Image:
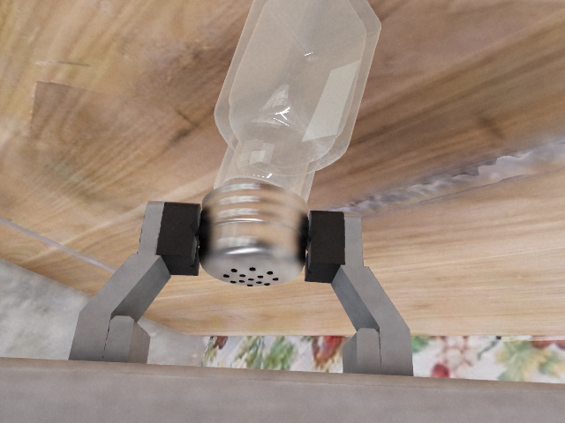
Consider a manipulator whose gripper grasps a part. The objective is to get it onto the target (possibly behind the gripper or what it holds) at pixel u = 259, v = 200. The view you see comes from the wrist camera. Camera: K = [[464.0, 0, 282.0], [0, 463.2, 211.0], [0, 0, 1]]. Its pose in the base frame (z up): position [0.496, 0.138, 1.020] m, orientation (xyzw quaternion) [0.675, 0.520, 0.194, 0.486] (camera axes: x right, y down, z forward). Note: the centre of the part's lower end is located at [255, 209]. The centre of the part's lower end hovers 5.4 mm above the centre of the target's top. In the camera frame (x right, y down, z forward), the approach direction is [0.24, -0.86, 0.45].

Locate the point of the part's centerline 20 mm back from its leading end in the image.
[251, 271]

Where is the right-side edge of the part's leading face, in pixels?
[307, 215]

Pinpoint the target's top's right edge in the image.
[304, 214]

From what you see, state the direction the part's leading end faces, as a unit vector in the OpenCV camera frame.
[0.03, -0.89, 0.45]

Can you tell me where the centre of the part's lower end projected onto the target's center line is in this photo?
[254, 214]

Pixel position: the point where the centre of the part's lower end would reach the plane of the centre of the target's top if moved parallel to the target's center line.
[260, 194]

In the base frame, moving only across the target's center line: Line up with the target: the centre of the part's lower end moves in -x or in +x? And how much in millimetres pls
+x, 3.0 mm

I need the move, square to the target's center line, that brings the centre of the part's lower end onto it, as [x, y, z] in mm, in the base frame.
[3.0, -1.9, 0.0]

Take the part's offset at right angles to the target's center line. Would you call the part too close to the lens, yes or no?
Yes

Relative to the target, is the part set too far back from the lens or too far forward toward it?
Too far forward toward the lens, 3.6 mm.

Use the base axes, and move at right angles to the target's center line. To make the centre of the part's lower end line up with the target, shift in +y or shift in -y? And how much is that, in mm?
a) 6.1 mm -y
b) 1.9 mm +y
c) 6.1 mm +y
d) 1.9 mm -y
d

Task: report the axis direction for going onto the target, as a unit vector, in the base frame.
[0.00, 0.00, -1.00]

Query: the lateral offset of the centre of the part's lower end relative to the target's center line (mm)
3.6 mm
